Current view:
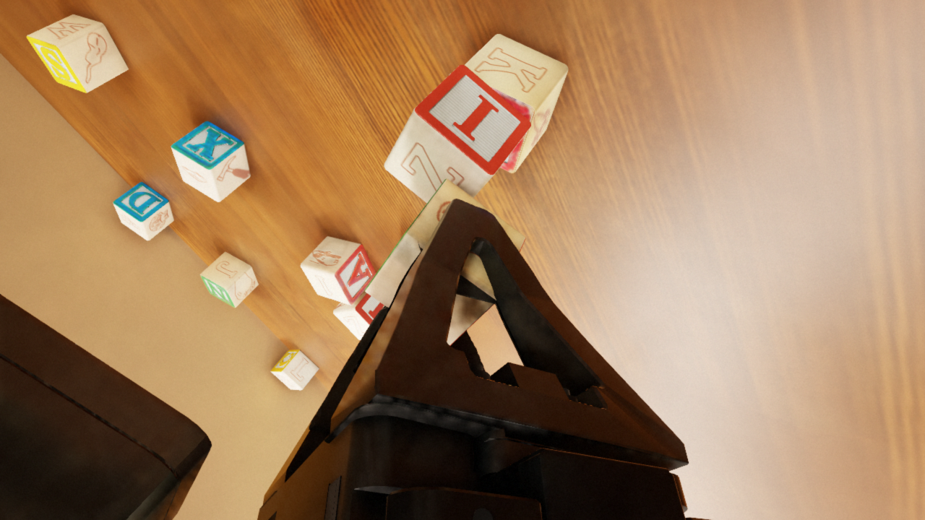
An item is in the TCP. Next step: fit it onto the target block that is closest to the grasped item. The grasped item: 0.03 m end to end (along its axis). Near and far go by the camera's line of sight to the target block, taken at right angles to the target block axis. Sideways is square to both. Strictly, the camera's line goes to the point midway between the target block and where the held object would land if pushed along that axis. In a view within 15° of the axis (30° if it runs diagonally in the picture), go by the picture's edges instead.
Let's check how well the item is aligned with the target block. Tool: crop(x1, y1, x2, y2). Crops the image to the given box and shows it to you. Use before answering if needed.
crop(350, 90, 640, 380)
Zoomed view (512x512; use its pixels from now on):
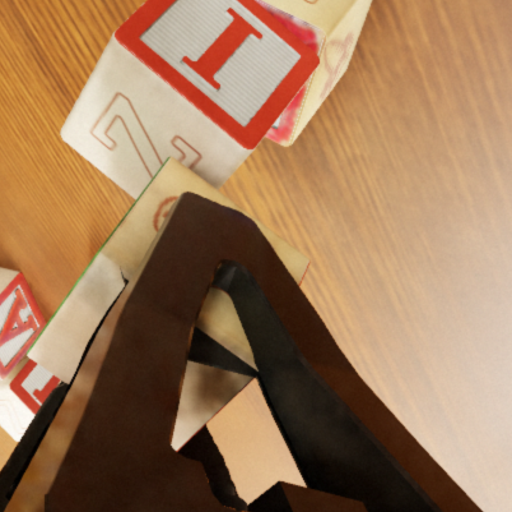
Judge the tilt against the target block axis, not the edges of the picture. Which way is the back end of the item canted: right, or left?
It's canted right.
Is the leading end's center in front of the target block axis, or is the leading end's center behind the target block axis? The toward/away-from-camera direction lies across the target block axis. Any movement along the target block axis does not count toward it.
Behind
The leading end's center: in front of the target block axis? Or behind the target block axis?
Behind
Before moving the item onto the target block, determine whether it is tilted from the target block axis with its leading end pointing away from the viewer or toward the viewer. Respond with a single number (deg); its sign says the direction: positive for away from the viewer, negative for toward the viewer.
14
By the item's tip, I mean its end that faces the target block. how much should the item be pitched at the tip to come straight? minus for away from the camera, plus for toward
+14°
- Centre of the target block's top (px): (146, 144)
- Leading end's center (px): (200, 256)
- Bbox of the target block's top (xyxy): [55, 34, 251, 236]
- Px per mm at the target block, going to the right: 5.7
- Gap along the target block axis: 6.1 mm
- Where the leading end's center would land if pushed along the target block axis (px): (216, 234)
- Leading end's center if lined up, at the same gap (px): (128, 164)
